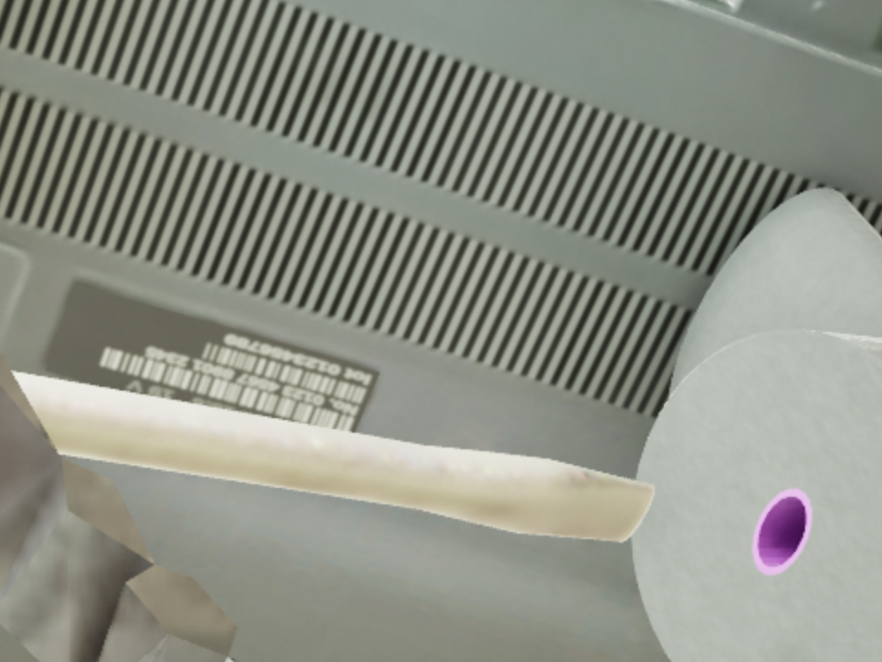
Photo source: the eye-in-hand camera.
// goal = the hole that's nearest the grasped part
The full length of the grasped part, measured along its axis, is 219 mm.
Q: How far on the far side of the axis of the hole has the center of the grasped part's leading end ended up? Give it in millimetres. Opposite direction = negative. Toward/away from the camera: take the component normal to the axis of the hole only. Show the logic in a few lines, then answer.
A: Leading end at (638, 513), hole at (781, 531)
Gap along the axis ≈ 27.7 mm
Pushed straight in, it lands at (802, 518)
Its miss has a component of 20.4 px nearer to the camera
Scale that way ≈ 6.92 px/mm
Offset = 20.4 / 6.92 = 2.9 mm
Answer: -2.9

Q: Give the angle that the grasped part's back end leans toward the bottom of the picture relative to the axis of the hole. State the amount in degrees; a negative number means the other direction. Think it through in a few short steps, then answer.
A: Leading end at (638, 513)
50 mm back along its center line: (286, 460)
If it were straight, that would be at (281, 502)
The difference has a component of 42.5 px toward the top of the picture
At about 10.3 px/mm, that's 42.5 / 10.3 = 4.1 mm
Its back end leans asin(4.1 / 50) = 5° that way, so its leading end points toward the bottom of the picture
Answer: -5

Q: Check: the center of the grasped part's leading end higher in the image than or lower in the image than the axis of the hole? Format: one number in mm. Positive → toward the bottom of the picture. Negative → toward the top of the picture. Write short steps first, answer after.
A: Leading end at (638, 513), hole at (781, 531)
Gap along the axis ≈ 27.7 mm
Pushed straight in, it lands at (802, 518)
Its miss has a component of 14.0 px toward the top of the picture
Scale that way ≈ 8.5 px/mm
Offset = 14.0 / 8.5 = 1.6 mm
Answer: -1.6

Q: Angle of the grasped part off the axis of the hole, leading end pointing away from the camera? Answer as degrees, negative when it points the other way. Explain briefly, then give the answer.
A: If it were straight, the grasped part would be seen about 43° from end-on
It's seen about 42° from end-on
Its back end leans 43 - 42 = 1° nearer to the camera, so its leading end points further from the camera
Answer: 1

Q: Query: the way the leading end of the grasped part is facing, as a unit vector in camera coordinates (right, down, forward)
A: [0.82, 0.17, 0.54]
